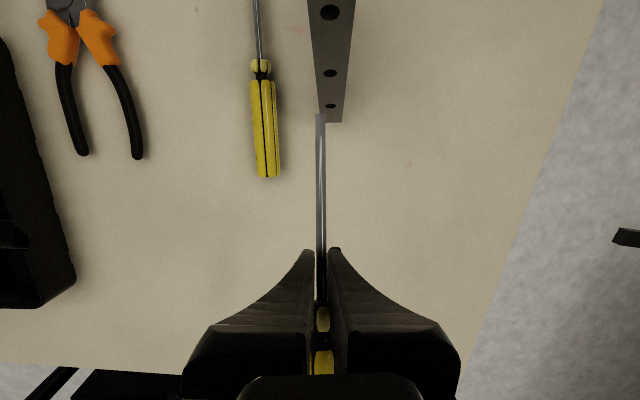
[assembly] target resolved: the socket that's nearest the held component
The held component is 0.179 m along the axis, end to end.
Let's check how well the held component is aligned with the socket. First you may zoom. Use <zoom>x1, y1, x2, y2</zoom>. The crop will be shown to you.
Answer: <zoom>250, 50, 370, 170</zoom>
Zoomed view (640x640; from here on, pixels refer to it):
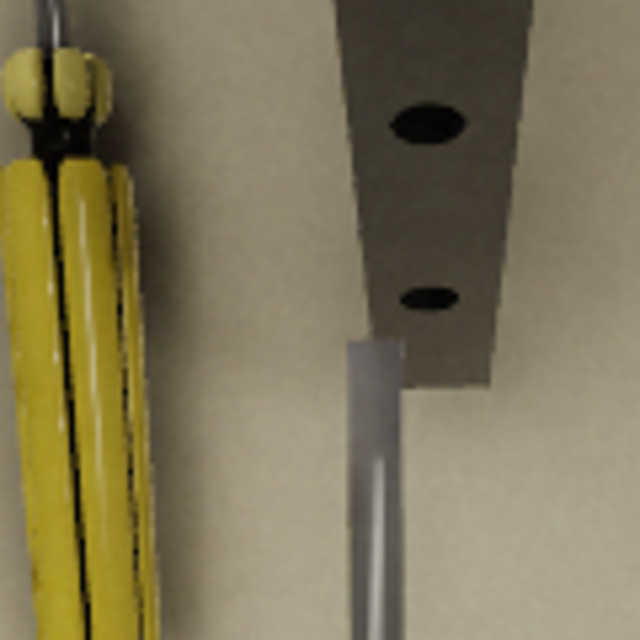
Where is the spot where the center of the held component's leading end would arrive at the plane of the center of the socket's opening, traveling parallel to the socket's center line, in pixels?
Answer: [372, 157]
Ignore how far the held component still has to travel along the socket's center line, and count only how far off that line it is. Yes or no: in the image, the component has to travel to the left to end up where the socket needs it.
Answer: No
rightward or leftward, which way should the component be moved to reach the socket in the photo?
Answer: rightward
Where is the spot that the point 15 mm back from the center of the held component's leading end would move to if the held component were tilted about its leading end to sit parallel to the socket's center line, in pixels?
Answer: [376, 502]
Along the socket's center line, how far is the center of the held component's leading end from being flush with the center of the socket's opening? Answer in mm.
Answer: 17.3 mm
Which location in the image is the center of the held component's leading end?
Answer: [374, 341]
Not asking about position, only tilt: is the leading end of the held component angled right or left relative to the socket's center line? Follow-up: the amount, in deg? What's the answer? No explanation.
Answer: 0°
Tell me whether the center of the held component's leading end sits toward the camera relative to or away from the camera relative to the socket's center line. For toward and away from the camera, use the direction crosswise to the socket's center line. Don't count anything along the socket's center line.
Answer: Away
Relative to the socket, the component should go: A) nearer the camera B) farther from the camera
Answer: A
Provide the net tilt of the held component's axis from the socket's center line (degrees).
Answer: 1
